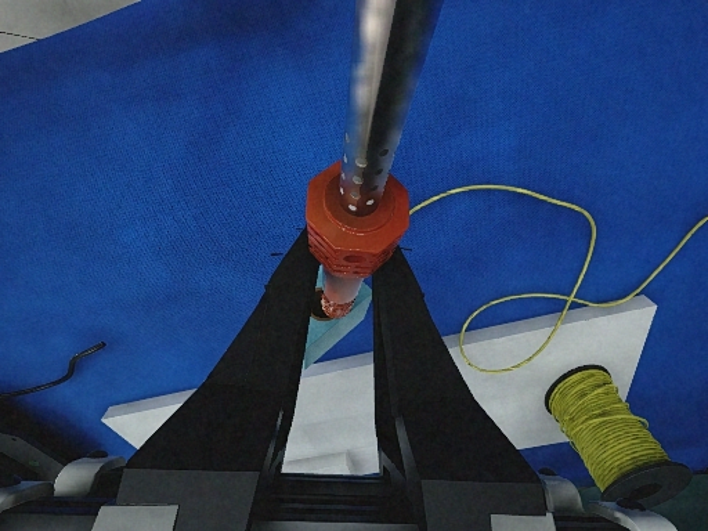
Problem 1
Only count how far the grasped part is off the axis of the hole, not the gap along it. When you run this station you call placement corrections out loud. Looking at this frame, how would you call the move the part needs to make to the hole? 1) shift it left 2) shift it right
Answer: 1
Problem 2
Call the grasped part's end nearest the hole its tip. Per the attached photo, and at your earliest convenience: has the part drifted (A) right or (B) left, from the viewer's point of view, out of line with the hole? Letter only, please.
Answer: A
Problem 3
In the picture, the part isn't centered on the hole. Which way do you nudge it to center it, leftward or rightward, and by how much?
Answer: Leftward, 7.4 mm
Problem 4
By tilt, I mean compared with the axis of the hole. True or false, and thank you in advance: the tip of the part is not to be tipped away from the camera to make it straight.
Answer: True
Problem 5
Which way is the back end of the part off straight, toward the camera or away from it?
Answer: Toward the camera, by 12°.
